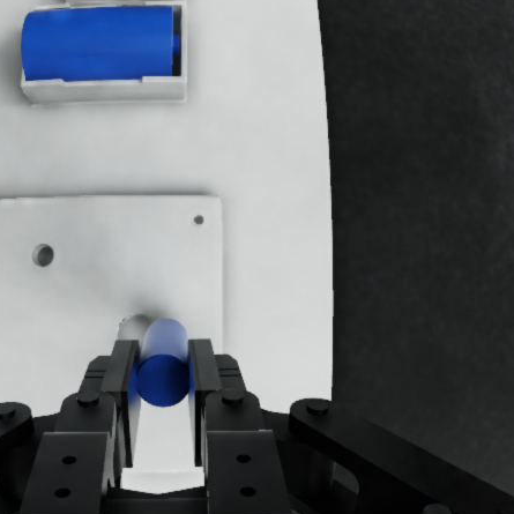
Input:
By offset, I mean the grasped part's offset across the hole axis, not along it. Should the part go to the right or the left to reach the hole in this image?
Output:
The left
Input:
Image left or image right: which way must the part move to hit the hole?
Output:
Image left
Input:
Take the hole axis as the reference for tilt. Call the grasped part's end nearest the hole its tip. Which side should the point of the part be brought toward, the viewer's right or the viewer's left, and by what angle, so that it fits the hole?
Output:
The viewer's left, 2°
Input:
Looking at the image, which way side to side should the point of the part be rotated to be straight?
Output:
Left
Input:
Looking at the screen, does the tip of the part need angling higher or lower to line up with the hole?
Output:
Lower
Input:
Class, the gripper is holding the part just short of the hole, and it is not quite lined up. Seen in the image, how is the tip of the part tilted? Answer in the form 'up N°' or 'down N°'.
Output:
up 11°
